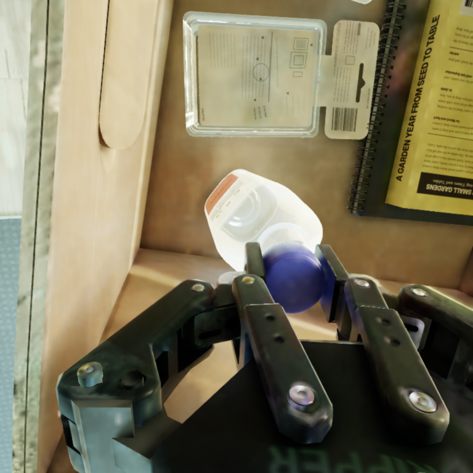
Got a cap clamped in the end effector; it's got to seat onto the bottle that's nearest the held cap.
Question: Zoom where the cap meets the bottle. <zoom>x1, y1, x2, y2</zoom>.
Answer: <zoom>220, 220, 340, 340</zoom>
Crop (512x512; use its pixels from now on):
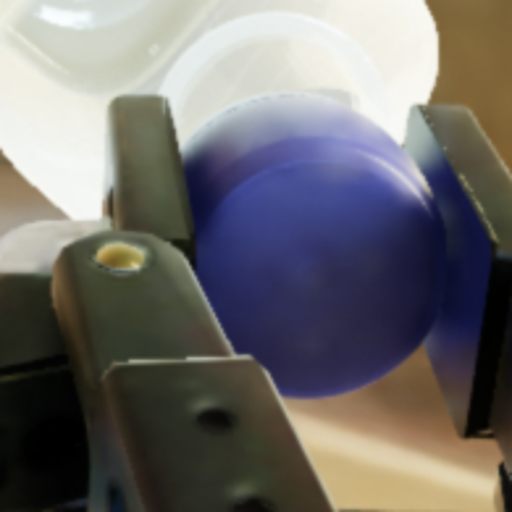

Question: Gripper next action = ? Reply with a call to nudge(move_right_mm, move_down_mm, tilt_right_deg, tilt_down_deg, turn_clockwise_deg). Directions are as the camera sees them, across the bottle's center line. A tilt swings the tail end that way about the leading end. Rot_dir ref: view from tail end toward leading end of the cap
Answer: nudge(6.3, -1.0, 9, 3, 0)
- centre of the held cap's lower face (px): (282,210)
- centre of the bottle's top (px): (313,177)
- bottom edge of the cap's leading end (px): (278,327)
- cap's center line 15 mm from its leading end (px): (302,254)
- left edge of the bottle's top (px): (221,182)
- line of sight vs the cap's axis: 20°
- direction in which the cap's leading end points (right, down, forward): [0.00, -0.22, 0.98]
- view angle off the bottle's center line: 27°

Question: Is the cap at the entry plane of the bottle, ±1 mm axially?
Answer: no
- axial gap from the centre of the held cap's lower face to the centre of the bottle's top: 7.8 mm
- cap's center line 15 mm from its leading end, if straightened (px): (323,259)
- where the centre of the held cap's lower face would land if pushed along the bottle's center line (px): (263,188)
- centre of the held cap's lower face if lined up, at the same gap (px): (334,199)
